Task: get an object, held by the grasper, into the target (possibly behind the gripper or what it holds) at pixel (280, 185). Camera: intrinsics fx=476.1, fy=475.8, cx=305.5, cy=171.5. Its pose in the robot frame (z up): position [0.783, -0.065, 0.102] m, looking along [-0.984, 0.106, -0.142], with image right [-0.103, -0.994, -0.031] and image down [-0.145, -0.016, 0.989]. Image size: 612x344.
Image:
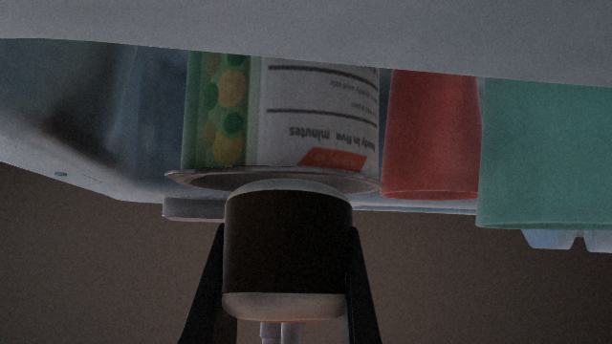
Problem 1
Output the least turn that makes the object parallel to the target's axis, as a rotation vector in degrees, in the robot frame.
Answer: [-2, -9, 0]

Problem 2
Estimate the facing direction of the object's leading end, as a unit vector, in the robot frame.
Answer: [-0.16, 0.04, -0.99]

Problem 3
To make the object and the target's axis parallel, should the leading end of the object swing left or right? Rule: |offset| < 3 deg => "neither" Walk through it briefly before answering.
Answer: Leading end at (289, 191)
30 mm back along its center line: (287, 308)
If it were straight, that would be at (285, 307)
The difference has a component of 1.3 px right
At about 3.98 px/mm, that's 1.3 / 3.98 = 0.3 mm
Its tail end leans asin(0.3 / 30) = 1° that way, so its leading end points left
Answer: neither

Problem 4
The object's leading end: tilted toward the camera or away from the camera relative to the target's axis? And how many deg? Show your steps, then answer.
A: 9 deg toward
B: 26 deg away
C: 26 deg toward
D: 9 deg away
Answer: If it were straight, the object would be seen about 84° from end-on
It's seen about 75° from end-on
Its tail end leans 84 - 75 = 9° toward the camera, so its leading end points away from the camera
Answer: D
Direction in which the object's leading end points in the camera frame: [0.01, -0.95, 0.30]
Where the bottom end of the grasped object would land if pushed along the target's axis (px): (290, 173)
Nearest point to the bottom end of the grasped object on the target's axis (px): (279, 199)
